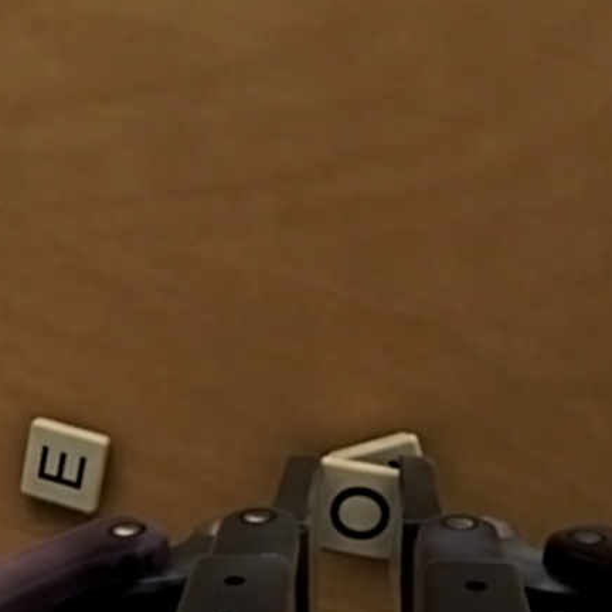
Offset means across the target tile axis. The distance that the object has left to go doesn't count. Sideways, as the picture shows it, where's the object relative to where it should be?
Too far left
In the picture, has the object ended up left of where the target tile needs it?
Yes
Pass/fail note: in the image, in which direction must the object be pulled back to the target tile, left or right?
Right
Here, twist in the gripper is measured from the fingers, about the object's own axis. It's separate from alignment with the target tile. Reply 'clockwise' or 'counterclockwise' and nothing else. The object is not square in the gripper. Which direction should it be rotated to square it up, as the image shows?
counterclockwise
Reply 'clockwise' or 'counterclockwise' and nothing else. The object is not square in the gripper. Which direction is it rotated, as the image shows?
clockwise
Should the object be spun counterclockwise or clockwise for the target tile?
Counterclockwise
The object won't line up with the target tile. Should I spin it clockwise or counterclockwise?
Spin it 27° counterclockwise.
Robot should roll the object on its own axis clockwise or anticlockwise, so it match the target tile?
anticlockwise
